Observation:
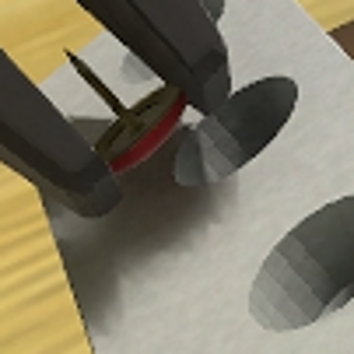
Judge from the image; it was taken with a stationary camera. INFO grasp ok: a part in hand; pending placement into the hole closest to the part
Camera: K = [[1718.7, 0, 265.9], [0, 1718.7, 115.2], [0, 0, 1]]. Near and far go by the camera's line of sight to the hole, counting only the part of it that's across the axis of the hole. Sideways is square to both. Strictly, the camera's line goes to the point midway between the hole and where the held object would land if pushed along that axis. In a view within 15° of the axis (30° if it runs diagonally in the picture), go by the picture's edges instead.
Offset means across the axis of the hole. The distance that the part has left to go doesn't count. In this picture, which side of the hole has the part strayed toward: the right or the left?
It has strayed toward the left.
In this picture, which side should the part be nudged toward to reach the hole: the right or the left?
It should be nudged toward the right.
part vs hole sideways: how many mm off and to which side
6 mm, left
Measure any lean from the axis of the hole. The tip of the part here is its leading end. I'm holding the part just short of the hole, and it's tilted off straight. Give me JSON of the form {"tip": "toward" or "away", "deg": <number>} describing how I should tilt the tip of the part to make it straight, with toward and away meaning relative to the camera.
{"tip": "away", "deg": 9}
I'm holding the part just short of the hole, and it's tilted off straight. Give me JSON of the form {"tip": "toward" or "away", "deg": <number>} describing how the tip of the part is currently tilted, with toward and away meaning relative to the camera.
{"tip": "toward", "deg": 9}
